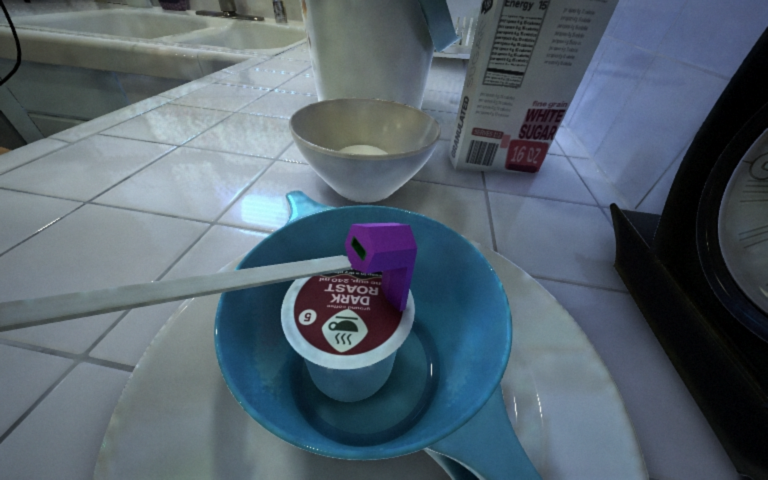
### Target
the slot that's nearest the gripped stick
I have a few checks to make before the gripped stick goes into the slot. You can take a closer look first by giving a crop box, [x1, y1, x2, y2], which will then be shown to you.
[240, 170, 430, 360]
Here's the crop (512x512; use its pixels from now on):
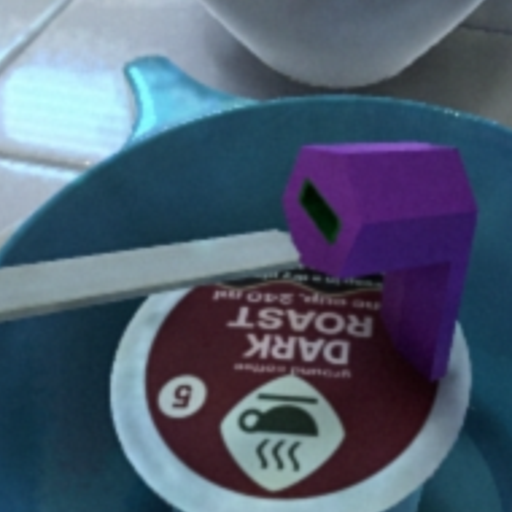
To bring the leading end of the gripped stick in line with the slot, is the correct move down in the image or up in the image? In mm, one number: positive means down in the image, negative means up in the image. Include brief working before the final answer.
Leading end at [290, 248], slot at [319, 211]
Gap along the axis ≈ 4.9 mm
Pushed straight in, it lands at [330, 243]
Its miss has a component of 33.0 px down in the image
Scale that way ≈ 9.52 px/mm
Offset = 33.0 / 9.52 = 3.5 mm
So: -3.5
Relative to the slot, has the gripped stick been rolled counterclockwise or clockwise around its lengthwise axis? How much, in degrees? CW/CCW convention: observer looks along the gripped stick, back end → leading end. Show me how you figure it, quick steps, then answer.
Across its leading end, its midline runs from [279, 232] to [302, 264]
Matched to the slot, that would run from [279, 232] to [302, 264]
So it's rolled about 0°
So: 0°
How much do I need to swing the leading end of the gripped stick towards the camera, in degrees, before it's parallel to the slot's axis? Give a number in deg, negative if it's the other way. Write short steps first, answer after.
If it were straight, the gripped stick would be seen about 58° from end-on
It's seen about 58° from end-on
Its back end leans 58 - 58 = 0°
So: 0
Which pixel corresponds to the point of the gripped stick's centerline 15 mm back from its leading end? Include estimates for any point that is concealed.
[146, 270]
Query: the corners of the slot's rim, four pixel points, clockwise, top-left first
[308, 181], [338, 220], [329, 241], [300, 202]
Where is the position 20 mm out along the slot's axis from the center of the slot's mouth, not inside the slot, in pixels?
[134, 229]
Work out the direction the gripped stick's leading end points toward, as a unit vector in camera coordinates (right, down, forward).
[0.77, -0.08, 0.63]
